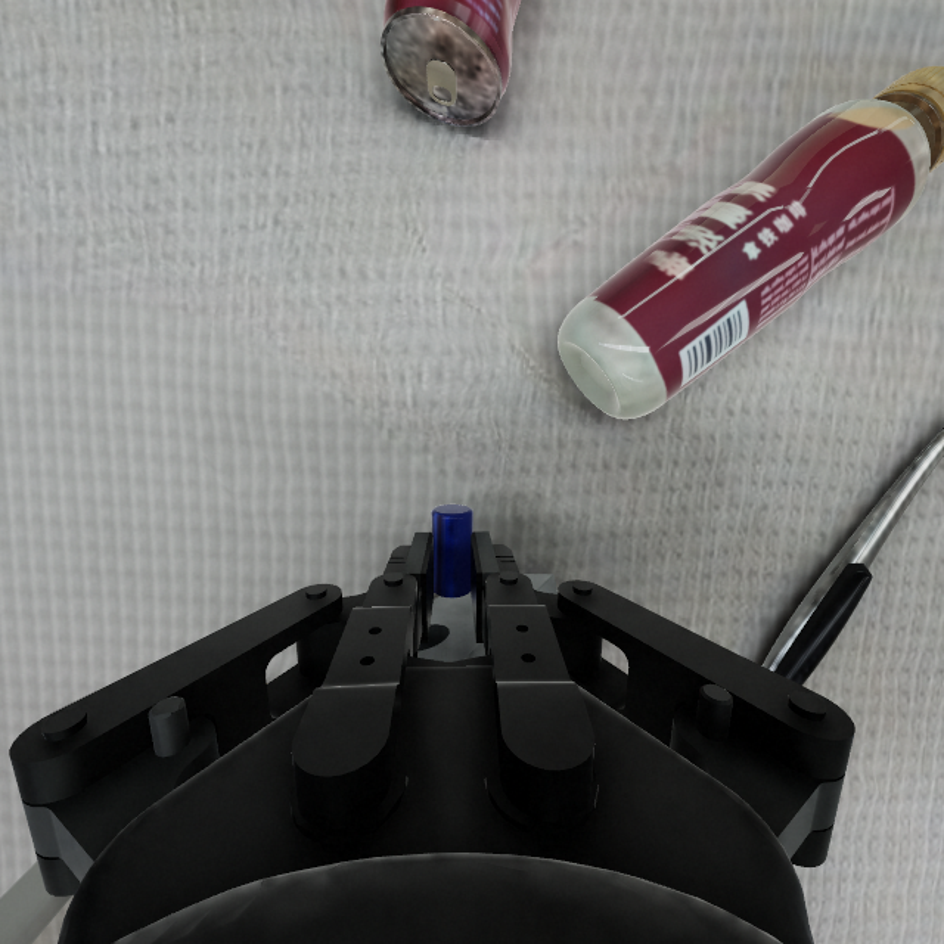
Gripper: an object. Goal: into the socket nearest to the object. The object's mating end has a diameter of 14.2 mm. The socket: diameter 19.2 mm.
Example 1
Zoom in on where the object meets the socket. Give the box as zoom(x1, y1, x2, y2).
zoom(350, 480, 550, 680)
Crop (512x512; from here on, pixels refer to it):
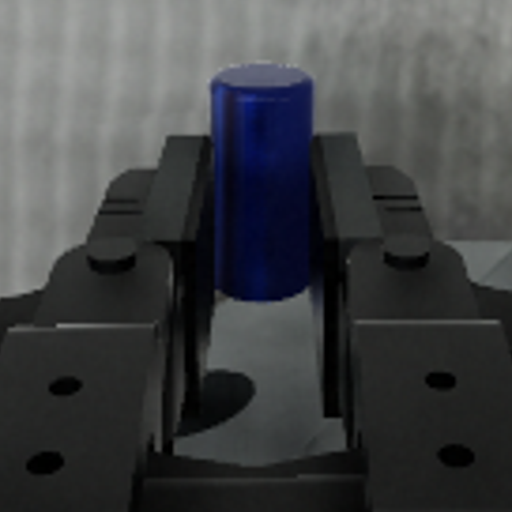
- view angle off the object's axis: 64 deg
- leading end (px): (262, 279)
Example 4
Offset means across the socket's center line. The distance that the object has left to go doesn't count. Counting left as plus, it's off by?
-13.7 mm
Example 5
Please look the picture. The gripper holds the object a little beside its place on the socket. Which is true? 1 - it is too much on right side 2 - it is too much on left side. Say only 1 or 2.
1
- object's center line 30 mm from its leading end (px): (262, 76)
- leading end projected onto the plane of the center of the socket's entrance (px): (279, 367)
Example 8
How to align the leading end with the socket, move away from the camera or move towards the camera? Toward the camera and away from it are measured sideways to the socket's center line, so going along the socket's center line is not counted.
towards
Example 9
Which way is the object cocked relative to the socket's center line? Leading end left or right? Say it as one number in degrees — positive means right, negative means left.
-10
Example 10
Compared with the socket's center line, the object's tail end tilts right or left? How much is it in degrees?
right, 10 deg
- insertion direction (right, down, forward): [0.19, 0.98, 0.08]
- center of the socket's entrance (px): (186, 403)
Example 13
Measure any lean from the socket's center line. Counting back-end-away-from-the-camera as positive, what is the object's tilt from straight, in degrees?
-8 degrees
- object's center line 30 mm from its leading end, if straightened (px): (220, 75)
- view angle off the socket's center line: 66 deg
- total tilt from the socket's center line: 13 deg
